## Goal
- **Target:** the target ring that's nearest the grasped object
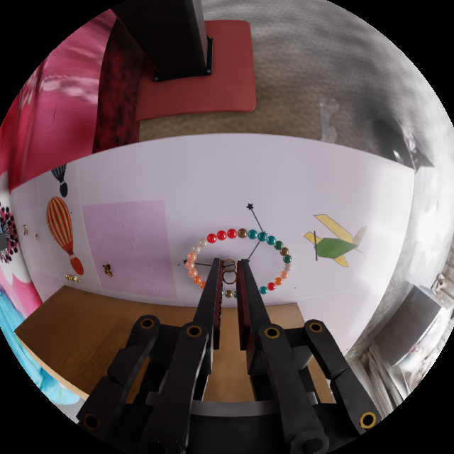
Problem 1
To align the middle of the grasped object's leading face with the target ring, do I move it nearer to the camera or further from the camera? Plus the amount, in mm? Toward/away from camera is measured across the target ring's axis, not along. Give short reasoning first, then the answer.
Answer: Leading end at (229, 276), target ring at (229, 266)
Gap along the axis ≈ 4.9 mm
Pushed straight on, it lands at (229, 273)
Its miss has a component of 6.6 px further from the camera
Scale that way ≈ 1.02 px/mm
Offset = 6.6 / 1.02 = 6.5 mm
So: Nearer, 6.5 mm
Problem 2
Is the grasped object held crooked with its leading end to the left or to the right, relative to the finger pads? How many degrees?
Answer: Unclear from this view: somewhere between 15° left and 64° right. A closer look or another angle would help.
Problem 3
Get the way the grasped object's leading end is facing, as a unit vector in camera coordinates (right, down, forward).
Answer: [-0.01, 0.10, 0.99]
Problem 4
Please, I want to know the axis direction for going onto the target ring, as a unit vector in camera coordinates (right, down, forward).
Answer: [0.00, -0.28, 0.96]
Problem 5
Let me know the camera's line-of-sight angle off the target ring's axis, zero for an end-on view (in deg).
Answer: 30°
